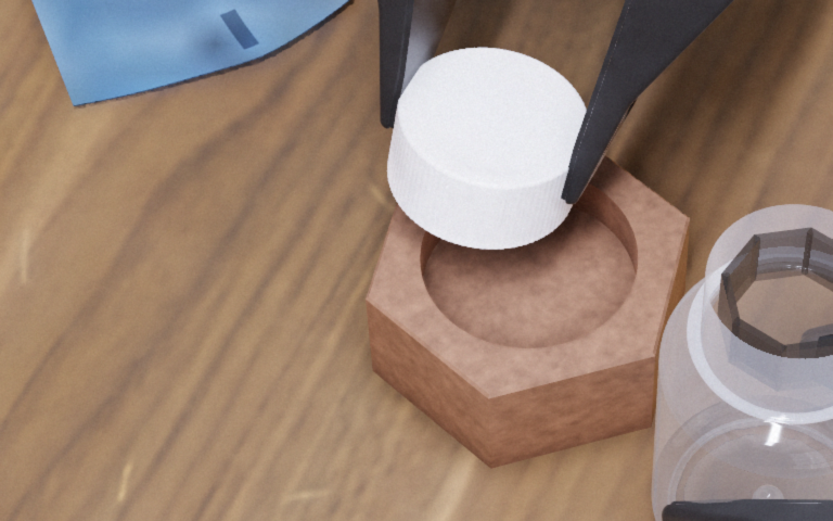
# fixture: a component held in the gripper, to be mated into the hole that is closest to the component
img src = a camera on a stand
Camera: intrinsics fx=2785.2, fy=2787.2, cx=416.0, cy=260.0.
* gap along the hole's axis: 12.2 mm
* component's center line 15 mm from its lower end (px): [492, 125]

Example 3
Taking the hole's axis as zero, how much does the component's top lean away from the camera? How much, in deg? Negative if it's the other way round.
7

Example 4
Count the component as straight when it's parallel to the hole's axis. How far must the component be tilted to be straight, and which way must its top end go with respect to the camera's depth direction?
7 degrees, top end toward the camera
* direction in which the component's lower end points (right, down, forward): [-0.12, 0.65, 0.75]
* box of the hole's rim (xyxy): [420, 168, 637, 348]
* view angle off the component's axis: 43 degrees
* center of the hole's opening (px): [528, 256]
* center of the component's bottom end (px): [481, 178]

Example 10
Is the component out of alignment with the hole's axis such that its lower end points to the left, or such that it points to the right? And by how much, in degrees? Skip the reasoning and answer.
left, 9 degrees

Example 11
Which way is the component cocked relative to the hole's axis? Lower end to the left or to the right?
left
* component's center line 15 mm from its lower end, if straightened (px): [479, 131]
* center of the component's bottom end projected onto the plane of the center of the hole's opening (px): [482, 214]

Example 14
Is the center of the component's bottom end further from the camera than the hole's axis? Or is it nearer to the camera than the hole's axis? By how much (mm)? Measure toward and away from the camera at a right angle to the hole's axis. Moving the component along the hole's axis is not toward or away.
further, 10.4 mm

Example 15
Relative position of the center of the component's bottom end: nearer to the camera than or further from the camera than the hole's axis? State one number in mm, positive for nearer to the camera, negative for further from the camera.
-10.4
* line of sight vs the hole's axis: 34 degrees
